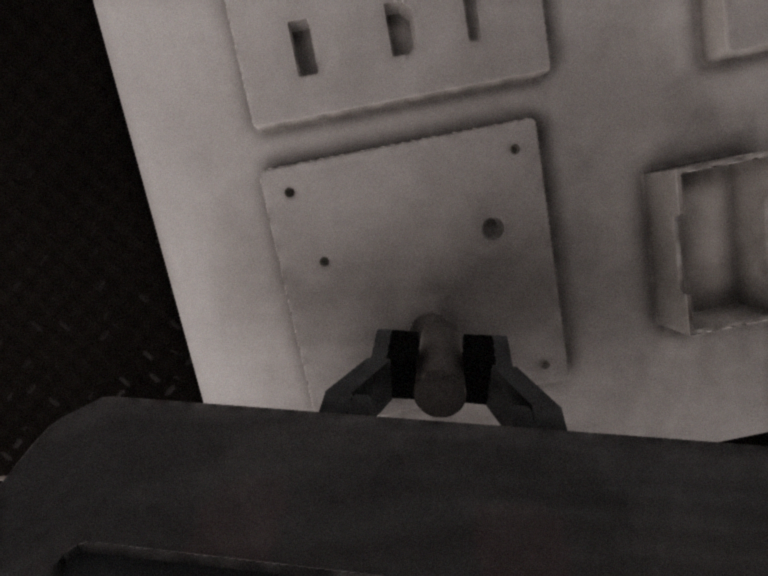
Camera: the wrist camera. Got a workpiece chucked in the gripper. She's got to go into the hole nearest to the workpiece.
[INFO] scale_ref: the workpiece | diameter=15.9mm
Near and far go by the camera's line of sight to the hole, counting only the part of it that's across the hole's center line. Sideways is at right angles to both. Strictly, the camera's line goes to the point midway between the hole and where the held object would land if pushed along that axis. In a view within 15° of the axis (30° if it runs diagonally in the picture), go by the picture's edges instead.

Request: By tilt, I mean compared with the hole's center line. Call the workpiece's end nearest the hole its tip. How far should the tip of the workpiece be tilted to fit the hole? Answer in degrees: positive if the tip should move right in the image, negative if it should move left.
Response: -11°
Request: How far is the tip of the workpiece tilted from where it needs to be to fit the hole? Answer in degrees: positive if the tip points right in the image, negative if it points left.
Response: +11°
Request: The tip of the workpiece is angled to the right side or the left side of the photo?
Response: It is angled to the right side.
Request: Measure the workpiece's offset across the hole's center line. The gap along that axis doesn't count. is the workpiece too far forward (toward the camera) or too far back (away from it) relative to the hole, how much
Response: too far back, 2 mm
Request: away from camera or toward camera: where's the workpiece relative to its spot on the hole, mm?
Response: away from camera, 2 mm
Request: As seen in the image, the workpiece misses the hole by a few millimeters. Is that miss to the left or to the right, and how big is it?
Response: To the right, 3 mm
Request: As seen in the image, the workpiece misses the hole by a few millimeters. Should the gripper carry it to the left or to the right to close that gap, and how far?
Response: To the left, 3 mm
